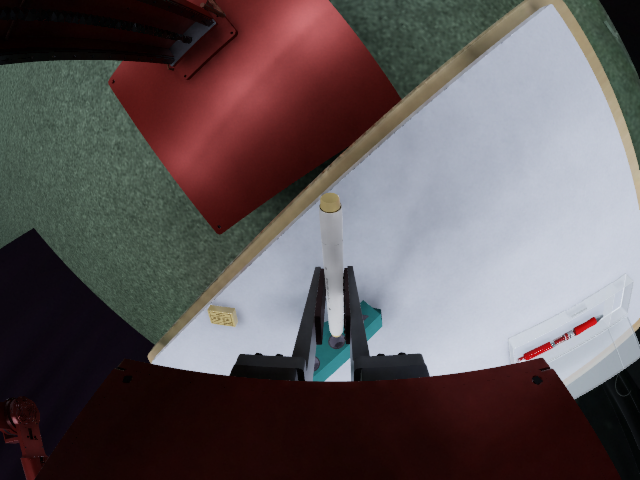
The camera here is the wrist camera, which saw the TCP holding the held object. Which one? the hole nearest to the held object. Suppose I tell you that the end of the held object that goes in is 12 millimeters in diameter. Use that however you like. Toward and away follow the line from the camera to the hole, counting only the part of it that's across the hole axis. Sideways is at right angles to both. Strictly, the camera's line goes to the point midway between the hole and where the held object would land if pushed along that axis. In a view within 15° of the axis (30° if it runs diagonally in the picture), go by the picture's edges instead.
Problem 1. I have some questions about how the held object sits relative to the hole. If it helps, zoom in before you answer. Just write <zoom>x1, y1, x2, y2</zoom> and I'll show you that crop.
<zoom>280, 290, 380, 390</zoom>
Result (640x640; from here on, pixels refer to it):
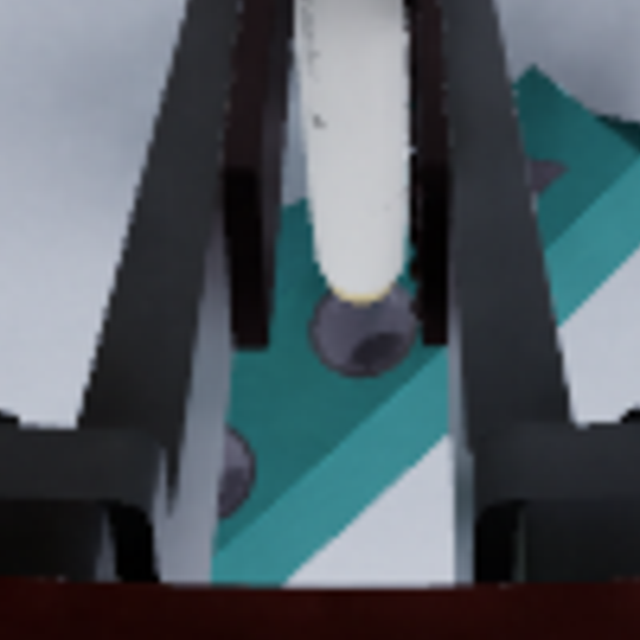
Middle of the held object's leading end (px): [361, 273]
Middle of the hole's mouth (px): [363, 326]
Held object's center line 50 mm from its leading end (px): [353, 79]
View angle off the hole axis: 23.1 degrees
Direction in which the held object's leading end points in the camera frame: [0.07, 0.70, 0.71]
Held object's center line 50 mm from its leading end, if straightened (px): [280, 109]
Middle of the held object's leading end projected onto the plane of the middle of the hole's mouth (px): [376, 303]

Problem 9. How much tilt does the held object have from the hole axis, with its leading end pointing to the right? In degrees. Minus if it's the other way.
-10.2

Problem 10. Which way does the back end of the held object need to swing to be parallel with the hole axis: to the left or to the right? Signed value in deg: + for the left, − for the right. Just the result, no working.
10.2

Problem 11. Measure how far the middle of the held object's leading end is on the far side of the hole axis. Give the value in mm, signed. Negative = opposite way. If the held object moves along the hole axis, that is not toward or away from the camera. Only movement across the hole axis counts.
2.3
